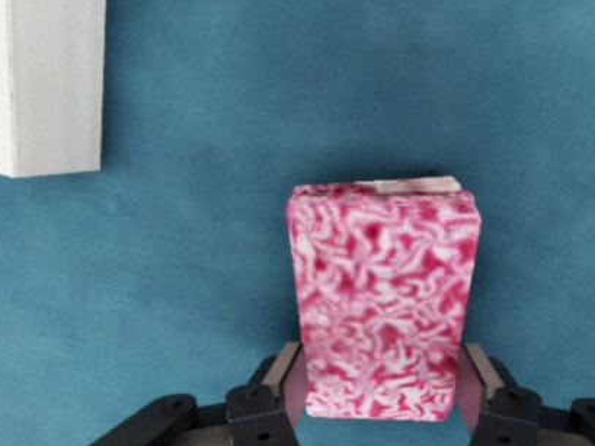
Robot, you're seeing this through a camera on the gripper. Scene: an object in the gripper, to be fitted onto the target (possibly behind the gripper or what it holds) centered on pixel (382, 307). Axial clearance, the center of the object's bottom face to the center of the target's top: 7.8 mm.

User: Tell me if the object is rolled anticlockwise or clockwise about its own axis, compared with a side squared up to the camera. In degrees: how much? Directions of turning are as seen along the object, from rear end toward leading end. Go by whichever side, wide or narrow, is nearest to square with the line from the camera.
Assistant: Anticlockwise, 1 degree
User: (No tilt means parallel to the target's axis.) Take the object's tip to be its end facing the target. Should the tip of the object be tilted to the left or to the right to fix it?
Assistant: The tip should be tilted to the left.
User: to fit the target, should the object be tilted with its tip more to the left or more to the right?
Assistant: left
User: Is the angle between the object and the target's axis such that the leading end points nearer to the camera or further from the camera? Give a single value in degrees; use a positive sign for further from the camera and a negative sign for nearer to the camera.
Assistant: -9
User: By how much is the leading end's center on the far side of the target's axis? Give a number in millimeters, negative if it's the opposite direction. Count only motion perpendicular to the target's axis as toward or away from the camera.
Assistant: 0
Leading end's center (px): (382,316)
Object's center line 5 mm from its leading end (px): (382,323)
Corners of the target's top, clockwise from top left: (292,189), (466,183), (454,402), (315,405)
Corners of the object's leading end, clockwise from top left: (284,194), (475,189), (454,405), (315,407)
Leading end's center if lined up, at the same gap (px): (382,315)
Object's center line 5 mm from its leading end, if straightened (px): (382,321)
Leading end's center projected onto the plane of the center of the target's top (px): (381,308)
